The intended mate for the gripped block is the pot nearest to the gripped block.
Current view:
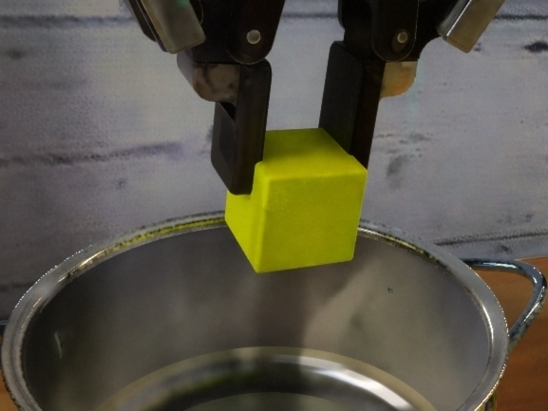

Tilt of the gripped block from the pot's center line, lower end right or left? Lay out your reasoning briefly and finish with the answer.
Lower end at (287, 240)
20 mm back along its center line: (295, 179)
If it were straight, that would be at (288, 176)
The difference has a component of 7.2 px right
At about 3.57 px/mm, that's 7.2 / 3.57 = 2.0 mm
Its tail end leans asin(2.0 / 20) = 6° that way, so its lower end points left
=> Left
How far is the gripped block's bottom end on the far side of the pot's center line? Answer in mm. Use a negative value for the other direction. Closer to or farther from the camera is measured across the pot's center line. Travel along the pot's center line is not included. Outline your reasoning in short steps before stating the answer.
Lower end at (287, 240), pot at (264, 314)
Gap along the axis ≈ 11.7 mm
Pushed straight in, it lands at (286, 276)
Its miss has a component of 37.3 px to the far side
Scale that way ≈ 1.83 px/mm
Offset = 37.3 / 1.83 = 20.4 mm
=> 20.4
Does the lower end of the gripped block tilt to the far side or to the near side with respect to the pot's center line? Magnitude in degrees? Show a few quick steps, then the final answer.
If it were straight, the gripped block would be seen about 63° from end-on
It's seen about 59° from end-on
Its tail end leans 63 - 59 = 4° to the near side, so its lower end points to the far side
=> 4° to the far side
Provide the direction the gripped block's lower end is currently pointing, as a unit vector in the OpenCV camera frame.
[-0.16, 0.91, 0.39]
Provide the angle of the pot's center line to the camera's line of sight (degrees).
58
